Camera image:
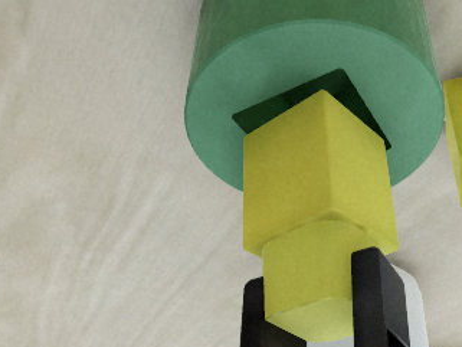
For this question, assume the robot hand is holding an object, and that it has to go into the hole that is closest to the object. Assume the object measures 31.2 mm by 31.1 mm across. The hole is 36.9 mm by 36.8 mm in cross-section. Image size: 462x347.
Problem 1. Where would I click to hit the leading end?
[314, 138]
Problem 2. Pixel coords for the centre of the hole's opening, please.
[314, 132]
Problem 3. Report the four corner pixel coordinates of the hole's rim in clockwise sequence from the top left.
[229, 115], [342, 66], [393, 148], [292, 183]
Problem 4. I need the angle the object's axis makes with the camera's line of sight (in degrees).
51.8
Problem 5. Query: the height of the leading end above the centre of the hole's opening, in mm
2.0
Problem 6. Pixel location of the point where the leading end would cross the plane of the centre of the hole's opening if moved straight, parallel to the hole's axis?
[314, 134]
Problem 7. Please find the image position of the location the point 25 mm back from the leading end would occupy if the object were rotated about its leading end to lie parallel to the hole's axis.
[316, 205]
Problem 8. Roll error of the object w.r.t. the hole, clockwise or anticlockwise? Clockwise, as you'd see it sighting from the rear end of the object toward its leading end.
anticlockwise
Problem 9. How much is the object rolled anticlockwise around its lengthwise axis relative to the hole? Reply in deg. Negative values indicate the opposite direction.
10.8
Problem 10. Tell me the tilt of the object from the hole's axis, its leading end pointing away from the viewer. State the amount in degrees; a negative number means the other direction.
-4.9
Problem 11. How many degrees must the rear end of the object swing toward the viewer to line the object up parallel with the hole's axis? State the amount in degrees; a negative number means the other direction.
4.9
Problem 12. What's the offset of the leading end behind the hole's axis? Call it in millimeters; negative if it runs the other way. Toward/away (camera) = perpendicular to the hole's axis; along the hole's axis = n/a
0.7
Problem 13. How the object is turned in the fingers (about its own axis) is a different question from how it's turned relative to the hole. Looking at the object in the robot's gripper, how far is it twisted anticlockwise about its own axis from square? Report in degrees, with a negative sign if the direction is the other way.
11.0
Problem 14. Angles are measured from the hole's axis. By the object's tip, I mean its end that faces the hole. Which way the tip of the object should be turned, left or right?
It should be turned to the right.
